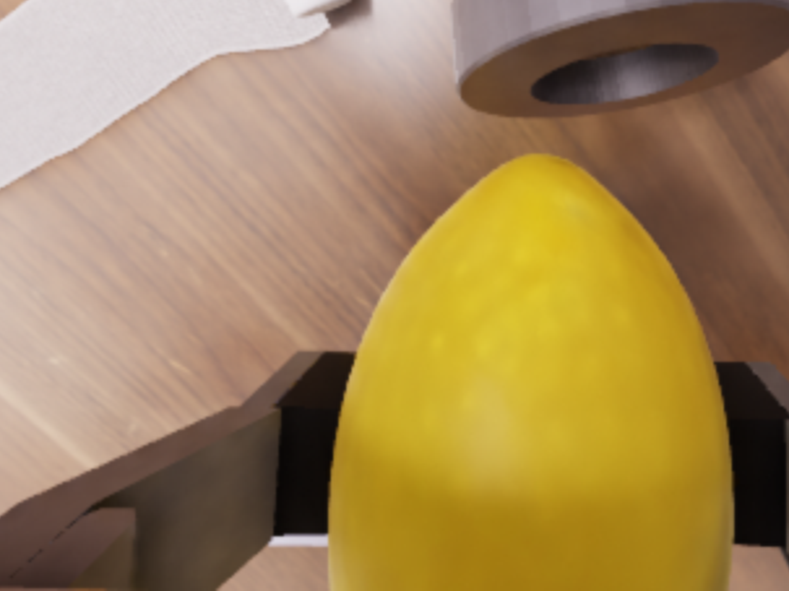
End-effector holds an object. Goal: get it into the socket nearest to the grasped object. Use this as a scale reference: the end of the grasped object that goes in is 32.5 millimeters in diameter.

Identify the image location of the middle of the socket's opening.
x=621, y=79

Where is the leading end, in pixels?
x=540, y=153

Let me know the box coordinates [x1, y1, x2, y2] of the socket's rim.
[530, 43, 720, 104]

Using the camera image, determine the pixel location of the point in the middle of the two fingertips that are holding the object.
x=534, y=389

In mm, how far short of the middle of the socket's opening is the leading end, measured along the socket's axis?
11.7 mm

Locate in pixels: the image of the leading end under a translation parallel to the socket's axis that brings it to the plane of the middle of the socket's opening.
x=531, y=88

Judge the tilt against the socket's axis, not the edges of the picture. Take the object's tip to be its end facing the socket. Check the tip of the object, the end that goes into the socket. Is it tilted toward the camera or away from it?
Toward the camera

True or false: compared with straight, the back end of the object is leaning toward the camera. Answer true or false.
false

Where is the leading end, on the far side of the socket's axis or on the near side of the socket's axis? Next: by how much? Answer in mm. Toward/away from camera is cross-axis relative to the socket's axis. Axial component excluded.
4.4 mm to the near side
